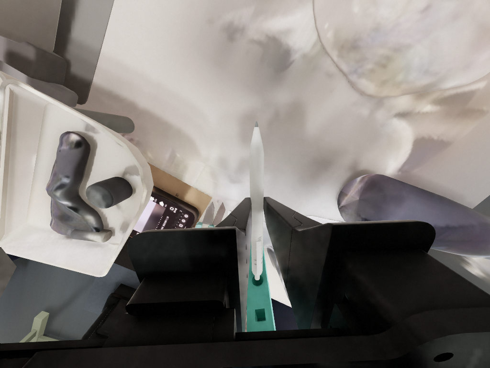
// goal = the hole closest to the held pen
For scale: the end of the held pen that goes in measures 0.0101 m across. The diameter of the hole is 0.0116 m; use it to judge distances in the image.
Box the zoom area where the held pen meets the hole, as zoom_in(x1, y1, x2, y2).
zoom_in(200, 220, 300, 320)
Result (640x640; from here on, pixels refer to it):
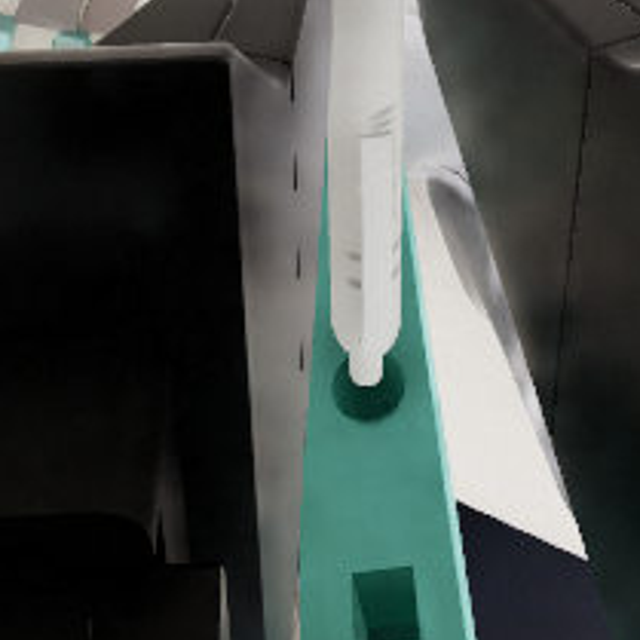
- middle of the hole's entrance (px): (368, 384)
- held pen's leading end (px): (365, 373)
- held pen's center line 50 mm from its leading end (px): (364, 105)
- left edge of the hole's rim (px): (331, 395)
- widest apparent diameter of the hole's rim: 76 px
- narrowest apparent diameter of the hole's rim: 70 px
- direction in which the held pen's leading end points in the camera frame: [0.03, 0.94, 0.34]
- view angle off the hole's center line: 38.2°
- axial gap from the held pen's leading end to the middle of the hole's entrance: 4.7 mm
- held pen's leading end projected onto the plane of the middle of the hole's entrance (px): (371, 395)
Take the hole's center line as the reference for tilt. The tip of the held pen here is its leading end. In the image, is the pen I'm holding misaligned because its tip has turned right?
No
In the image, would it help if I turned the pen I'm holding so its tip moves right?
Yes
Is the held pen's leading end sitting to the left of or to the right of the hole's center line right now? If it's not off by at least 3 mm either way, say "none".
none
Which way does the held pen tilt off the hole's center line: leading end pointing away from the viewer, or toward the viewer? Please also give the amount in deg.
away, 2.7°
